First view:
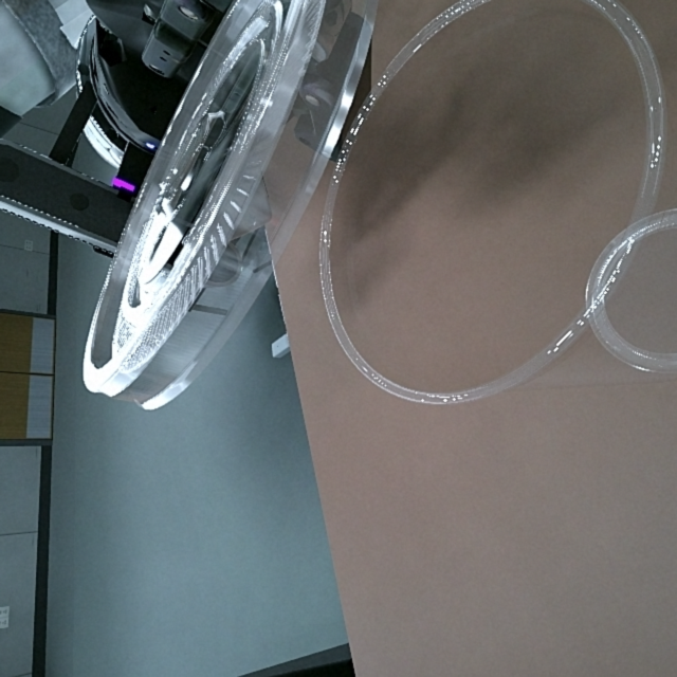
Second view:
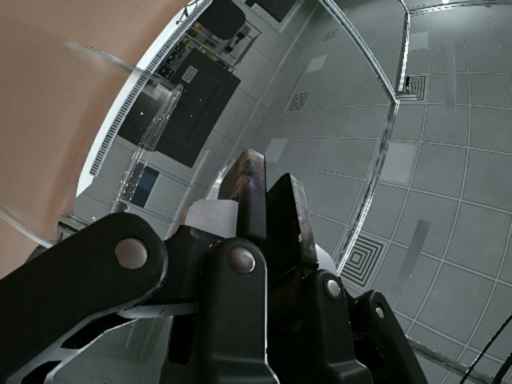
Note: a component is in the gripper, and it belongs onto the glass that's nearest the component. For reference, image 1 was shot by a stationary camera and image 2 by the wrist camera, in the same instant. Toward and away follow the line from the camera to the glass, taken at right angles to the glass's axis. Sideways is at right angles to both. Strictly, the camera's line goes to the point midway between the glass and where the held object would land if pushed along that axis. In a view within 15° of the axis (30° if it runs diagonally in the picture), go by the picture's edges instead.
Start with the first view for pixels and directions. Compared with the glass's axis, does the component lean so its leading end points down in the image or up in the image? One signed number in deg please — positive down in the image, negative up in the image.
11
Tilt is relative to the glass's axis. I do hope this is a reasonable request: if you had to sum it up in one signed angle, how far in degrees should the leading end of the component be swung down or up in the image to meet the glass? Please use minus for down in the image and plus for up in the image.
+11°
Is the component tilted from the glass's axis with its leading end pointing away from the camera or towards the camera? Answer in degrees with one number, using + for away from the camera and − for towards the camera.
-10
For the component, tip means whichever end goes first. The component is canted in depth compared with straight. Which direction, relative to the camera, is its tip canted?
Toward the camera
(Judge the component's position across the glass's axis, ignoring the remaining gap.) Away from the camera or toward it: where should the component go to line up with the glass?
Toward it
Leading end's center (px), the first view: (227, 184)
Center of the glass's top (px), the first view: (435, 197)
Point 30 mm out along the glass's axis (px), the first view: (335, 155)
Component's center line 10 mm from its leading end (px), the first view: (184, 160)
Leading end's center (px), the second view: (195, 246)
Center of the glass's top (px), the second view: (131, 177)
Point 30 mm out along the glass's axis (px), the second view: (184, 201)
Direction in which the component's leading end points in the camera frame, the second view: [-0.86, -0.38, -0.33]
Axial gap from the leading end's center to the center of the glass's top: 44.3 mm
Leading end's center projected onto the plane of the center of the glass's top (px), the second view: (116, 216)
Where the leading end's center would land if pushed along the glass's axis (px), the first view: (379, 232)
